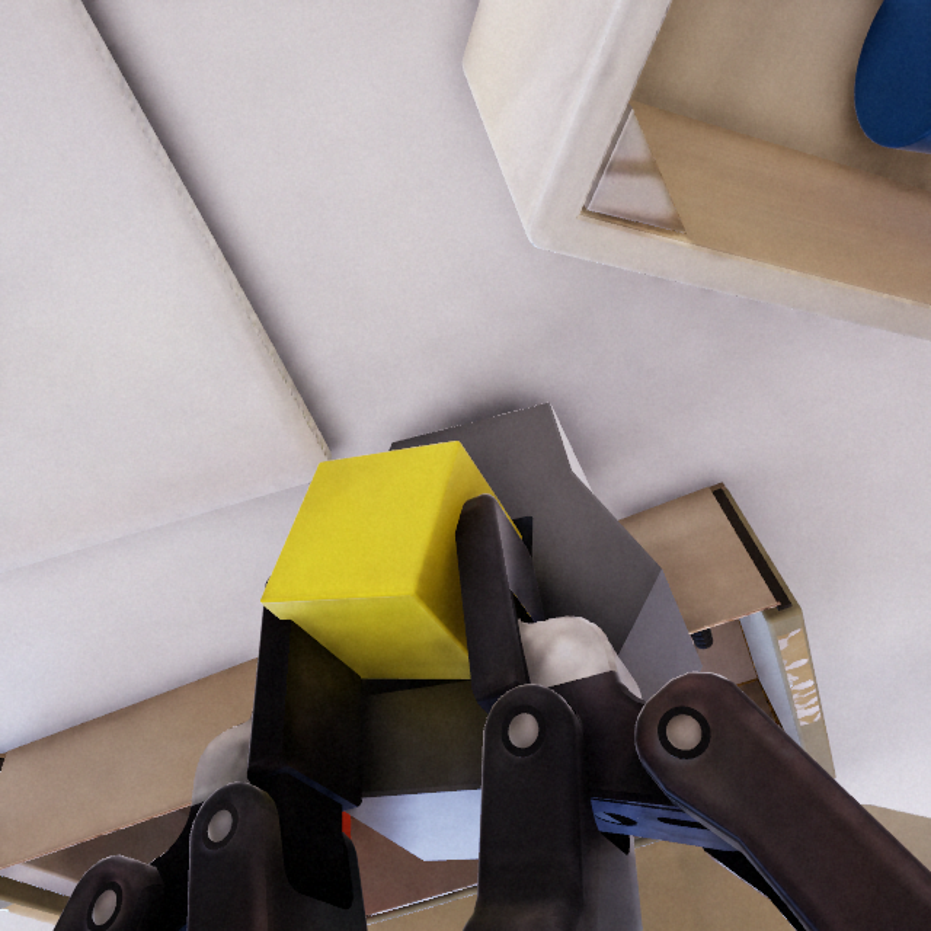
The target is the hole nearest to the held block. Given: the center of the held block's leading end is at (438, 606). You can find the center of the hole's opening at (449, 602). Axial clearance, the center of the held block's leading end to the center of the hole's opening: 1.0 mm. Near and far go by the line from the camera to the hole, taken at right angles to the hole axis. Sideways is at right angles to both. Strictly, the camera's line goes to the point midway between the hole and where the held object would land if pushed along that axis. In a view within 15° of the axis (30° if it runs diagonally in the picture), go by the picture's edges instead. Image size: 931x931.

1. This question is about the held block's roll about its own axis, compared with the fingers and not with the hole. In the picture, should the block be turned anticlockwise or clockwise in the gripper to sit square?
anticlockwise
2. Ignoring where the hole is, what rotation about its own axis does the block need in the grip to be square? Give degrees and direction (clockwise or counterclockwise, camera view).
21° counterclockwise
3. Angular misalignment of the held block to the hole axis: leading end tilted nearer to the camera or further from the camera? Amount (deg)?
Nearer, 1°
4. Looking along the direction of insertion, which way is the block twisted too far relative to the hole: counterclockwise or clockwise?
clockwise
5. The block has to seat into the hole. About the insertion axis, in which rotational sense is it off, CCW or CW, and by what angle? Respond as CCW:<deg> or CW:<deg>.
CW:9
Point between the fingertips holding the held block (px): (398, 560)
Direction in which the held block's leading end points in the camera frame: [0.42, 0.62, 0.66]
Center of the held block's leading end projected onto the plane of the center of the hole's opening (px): (441, 609)
